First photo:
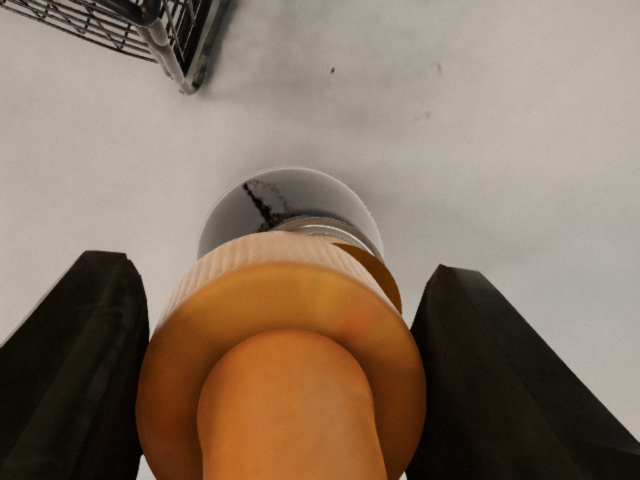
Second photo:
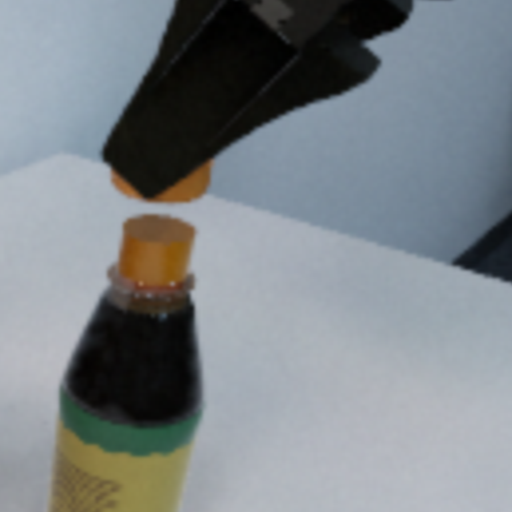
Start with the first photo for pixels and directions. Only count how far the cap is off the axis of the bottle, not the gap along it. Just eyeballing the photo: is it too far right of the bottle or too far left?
It's too far left.

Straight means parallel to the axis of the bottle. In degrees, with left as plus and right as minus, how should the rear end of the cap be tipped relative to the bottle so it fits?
-2°

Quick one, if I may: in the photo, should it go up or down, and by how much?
Down, 0.9 mm

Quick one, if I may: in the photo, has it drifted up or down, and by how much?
Up, 0.9 mm

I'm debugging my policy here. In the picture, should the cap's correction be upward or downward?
Downward

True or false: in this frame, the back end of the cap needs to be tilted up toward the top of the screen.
True

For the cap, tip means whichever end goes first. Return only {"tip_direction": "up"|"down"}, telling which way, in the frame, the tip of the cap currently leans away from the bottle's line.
{"tip_direction": "up"}
